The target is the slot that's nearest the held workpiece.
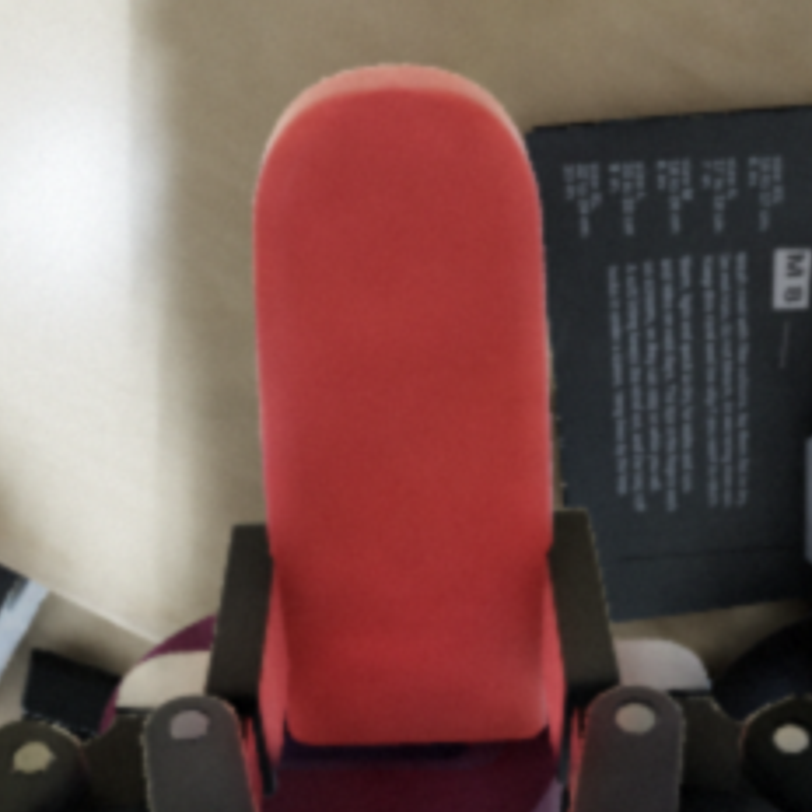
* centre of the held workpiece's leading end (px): (416, 705)
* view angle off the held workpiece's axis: 41 deg
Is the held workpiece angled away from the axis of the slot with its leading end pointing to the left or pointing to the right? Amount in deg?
right, 1 deg
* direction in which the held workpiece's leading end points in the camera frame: [0.03, 0.88, 0.47]
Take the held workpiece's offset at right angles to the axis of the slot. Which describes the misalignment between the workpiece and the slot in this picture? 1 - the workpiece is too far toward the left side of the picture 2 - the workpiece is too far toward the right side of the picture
2
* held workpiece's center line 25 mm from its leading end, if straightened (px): (413, 583)
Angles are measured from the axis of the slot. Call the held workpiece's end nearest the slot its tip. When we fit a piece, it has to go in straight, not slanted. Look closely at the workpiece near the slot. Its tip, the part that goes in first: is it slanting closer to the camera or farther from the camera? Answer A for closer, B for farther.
B
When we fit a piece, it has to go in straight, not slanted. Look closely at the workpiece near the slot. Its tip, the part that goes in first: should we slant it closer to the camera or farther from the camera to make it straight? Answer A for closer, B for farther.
A
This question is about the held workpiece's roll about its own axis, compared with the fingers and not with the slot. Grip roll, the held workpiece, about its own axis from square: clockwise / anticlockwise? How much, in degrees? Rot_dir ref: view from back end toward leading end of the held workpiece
0 deg
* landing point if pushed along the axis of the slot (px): (416, 713)
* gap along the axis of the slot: 2 mm
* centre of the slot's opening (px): (330, 716)
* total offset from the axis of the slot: 14 mm
